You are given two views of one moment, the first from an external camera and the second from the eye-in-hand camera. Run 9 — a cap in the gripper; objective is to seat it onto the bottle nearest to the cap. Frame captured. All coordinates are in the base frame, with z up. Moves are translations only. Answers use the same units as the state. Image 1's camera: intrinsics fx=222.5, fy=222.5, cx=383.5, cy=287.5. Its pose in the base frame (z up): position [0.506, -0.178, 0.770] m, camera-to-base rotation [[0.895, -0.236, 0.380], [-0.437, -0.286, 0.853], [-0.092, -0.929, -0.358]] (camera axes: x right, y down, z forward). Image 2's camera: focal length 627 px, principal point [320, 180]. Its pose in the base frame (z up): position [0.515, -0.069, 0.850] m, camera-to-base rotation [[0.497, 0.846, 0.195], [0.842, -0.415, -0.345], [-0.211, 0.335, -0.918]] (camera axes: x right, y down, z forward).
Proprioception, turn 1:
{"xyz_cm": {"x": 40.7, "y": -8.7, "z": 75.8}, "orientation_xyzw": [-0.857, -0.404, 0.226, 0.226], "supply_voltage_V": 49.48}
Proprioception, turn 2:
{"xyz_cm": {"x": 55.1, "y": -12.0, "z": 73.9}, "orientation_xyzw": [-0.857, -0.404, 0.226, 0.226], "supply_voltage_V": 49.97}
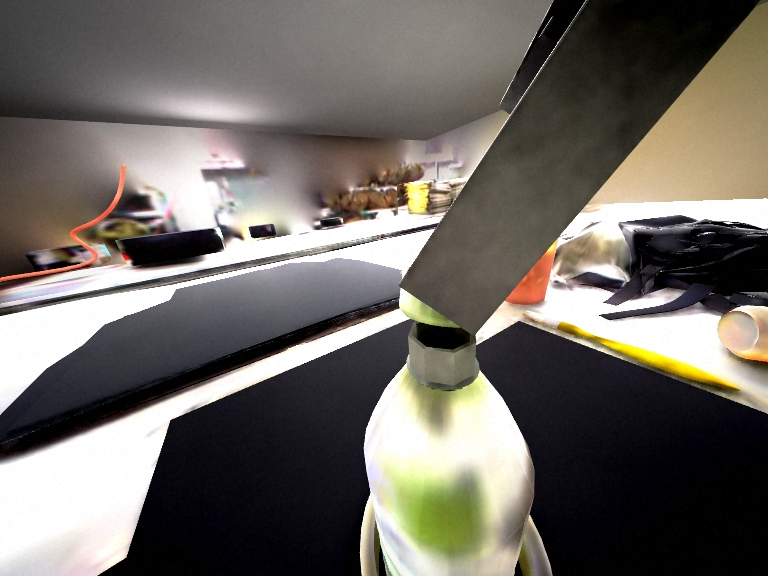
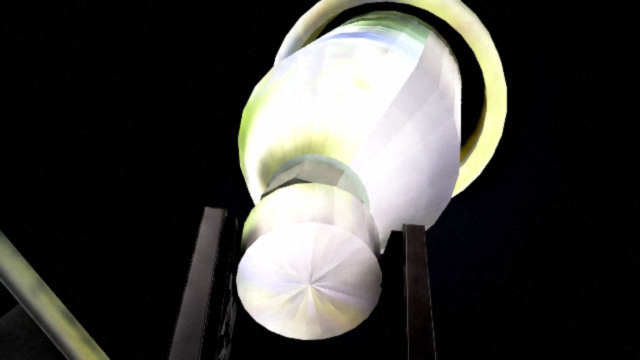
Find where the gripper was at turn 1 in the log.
{"x": 40.7, "y": -8.7, "z": 75.8}
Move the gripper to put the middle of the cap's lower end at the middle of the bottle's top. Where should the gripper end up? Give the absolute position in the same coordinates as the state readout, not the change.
{"x": 55.0, "y": -12.3, "z": 73.4}
